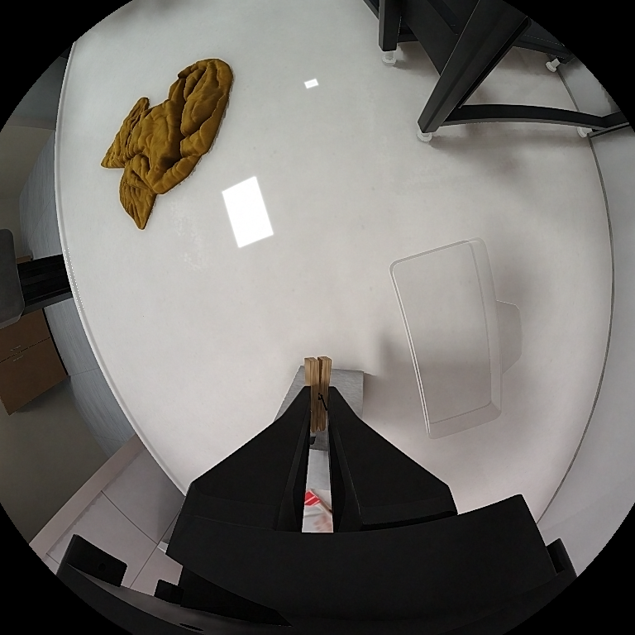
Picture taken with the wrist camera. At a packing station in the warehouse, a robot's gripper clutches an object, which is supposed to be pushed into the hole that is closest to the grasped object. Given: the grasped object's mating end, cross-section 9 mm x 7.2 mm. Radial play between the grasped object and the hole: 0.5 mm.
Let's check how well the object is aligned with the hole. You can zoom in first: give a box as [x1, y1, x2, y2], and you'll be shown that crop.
[260, 360, 370, 470]
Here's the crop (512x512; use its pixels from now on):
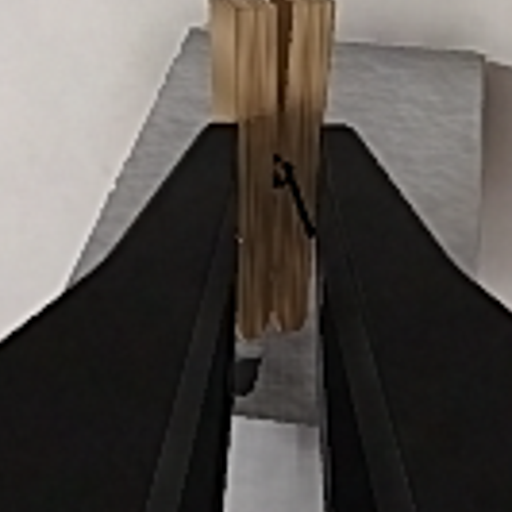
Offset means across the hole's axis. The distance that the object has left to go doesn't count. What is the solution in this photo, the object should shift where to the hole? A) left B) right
A
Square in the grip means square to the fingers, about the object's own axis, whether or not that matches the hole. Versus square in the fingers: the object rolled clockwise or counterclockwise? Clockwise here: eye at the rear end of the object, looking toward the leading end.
Counterclockwise
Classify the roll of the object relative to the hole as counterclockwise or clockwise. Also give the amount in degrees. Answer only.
Counterclockwise, 32°
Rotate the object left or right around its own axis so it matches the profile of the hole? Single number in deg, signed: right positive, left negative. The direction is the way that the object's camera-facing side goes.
-32
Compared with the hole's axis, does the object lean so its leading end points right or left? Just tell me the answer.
Left
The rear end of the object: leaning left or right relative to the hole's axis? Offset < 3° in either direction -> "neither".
neither
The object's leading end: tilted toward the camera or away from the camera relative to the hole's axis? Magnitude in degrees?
Toward, 11°
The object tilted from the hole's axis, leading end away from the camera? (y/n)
No
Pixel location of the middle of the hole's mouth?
(213, 365)
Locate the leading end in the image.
(260, 322)
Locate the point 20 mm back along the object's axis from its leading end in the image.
(267, 153)
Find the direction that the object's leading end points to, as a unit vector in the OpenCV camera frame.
[-0.04, 0.99, 0.11]
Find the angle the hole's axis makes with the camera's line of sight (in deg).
45°
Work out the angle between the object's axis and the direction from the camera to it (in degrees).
59°
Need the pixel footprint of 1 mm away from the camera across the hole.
6.3
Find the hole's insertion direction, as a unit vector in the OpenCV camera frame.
[-0.01, 0.95, 0.30]
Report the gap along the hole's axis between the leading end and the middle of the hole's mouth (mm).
7 mm
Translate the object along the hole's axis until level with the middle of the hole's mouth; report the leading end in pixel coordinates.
(260, 365)
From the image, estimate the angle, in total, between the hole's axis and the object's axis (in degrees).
12°
